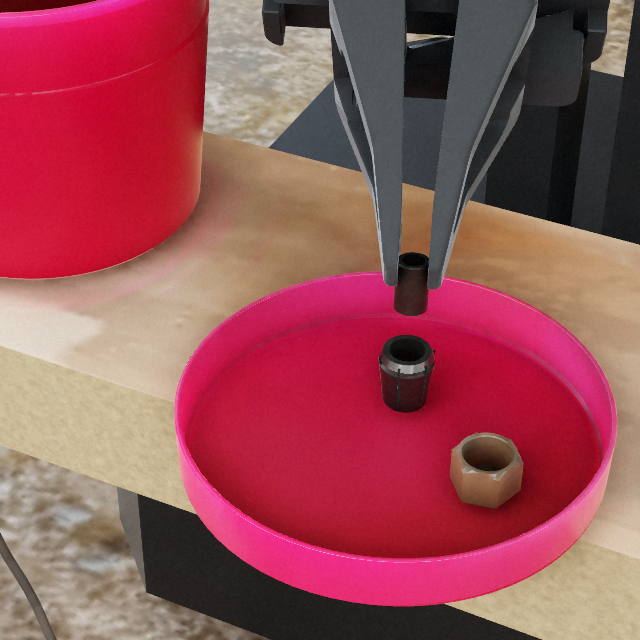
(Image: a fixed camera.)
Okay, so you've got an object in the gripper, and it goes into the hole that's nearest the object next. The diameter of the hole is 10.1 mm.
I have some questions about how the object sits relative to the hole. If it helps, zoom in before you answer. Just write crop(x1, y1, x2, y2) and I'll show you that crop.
crop(320, 230, 470, 380)
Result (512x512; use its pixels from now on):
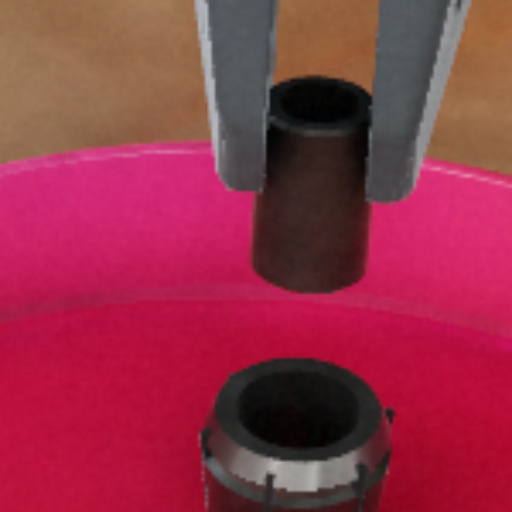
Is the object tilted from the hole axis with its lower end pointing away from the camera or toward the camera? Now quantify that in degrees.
6.9° toward
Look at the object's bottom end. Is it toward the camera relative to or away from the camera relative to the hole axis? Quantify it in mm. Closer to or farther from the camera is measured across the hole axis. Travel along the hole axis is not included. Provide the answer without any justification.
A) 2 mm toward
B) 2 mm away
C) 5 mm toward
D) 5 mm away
B
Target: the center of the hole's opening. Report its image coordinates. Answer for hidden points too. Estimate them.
[298, 409]
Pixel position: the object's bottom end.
[308, 266]
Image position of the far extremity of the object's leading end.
[310, 236]
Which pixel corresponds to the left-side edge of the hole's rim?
[235, 405]
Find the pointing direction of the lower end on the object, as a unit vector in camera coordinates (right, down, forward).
[-0.03, 0.85, 0.52]
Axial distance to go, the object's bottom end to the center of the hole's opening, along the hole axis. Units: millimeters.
13 mm
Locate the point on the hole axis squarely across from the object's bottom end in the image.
[305, 279]
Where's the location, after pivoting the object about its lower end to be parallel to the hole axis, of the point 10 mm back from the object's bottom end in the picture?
[314, 166]
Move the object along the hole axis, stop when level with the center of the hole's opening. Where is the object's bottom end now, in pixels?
[301, 396]
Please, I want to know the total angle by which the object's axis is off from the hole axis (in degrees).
6.9
